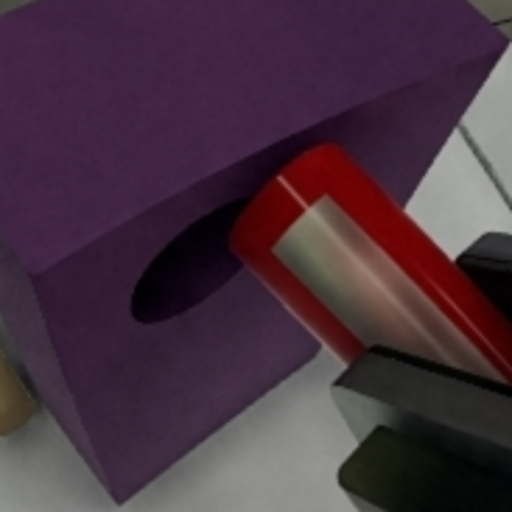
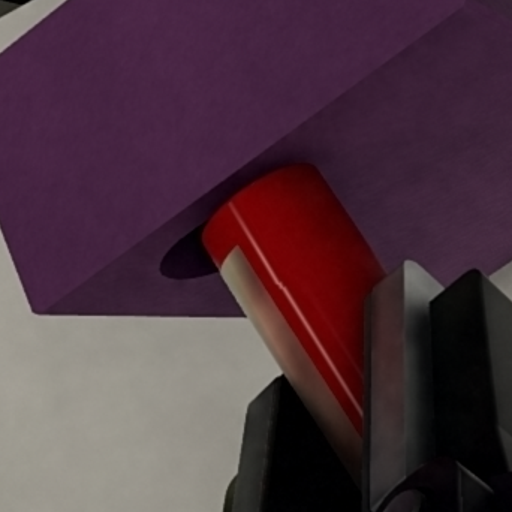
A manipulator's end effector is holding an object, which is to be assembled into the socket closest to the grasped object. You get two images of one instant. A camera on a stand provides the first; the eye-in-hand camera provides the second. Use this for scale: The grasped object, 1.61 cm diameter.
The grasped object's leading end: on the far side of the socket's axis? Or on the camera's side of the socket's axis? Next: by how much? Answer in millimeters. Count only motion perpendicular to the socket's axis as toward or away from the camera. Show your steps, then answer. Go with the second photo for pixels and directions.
The second photo: leading end at (259, 203), socket at (236, 236)
The first photo: leading end at (282, 196), socket at (205, 262)
Let g be the gap along the axis, d the offset away from the second photo's camera, and s the offset to the right in the second photo
s ≈ 4.2 mm
In the second photo it looks -2.3 mm out along the axis: 0.94 g + 0.33 d = -2.3
In the first photo it looks 11.0 mm across the axis (right is positive): -0.75 d + 0.66 s = 11.0
Solving: g = 1.4 mm, d = -11.0 mm
Answer: Camera's side, 11.0 mm

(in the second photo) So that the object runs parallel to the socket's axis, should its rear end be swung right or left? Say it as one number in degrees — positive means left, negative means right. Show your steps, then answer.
Leading end at (259, 203)
20 mm back along its center line: (349, 342)
If it were straight, that would be at (330, 352)
The difference has a component of 21.4 px right
At about 8.87 px/mm, that's 21.4 / 8.87 = 2.4 mm
Its rear end leans asin(2.4 / 20) = 7° that way, so its leading end points left
Answer: 7
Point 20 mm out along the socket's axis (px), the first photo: (315, 395)
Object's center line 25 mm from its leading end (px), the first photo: (443, 360)
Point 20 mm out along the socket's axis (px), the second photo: (303, 378)
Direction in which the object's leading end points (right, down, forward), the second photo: [-0.56, -0.73, 0.38]
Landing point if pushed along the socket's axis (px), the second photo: (254, 194)
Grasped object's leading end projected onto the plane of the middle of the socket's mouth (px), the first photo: (275, 187)
